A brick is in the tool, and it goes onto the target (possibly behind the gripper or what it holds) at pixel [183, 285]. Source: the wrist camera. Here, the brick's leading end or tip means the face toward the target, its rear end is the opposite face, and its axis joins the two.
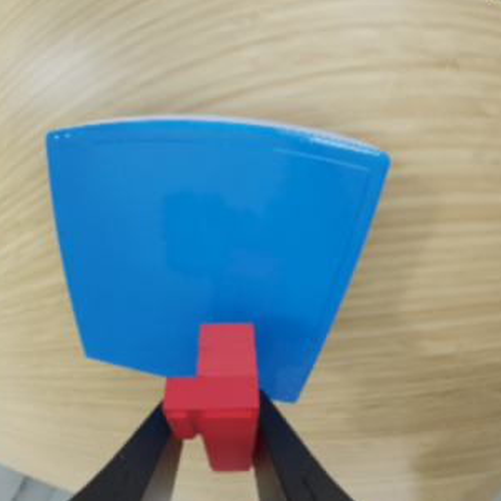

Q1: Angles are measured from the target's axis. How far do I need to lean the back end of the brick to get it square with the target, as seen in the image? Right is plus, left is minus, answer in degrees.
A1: -14°
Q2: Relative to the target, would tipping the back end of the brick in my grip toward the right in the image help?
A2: No
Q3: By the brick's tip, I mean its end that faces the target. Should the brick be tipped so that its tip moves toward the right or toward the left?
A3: Its tip should move toward the right.
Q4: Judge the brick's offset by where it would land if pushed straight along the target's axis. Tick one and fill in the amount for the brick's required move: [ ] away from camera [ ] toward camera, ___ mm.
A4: Toward camera, 17.8 mm
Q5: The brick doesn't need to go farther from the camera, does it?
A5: No, it doesn't.
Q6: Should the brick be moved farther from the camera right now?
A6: No
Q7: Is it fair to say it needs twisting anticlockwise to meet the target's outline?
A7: No
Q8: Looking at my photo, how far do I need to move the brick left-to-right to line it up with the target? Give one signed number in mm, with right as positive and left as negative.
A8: -26.5 mm
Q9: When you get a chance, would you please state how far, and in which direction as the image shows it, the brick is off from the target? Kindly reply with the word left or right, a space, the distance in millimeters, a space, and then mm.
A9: right 26.5 mm
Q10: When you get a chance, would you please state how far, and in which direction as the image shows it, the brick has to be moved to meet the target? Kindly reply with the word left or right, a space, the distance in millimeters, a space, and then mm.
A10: left 26.5 mm
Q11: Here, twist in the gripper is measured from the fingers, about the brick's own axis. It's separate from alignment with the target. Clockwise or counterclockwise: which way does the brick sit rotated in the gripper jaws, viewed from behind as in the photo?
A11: Counterclockwise
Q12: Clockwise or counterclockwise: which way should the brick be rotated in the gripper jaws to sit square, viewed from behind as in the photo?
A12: Clockwise
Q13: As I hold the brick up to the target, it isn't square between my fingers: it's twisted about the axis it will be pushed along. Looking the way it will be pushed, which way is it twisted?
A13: Counterclockwise
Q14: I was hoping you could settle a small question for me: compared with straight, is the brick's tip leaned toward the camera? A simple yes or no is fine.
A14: Yes
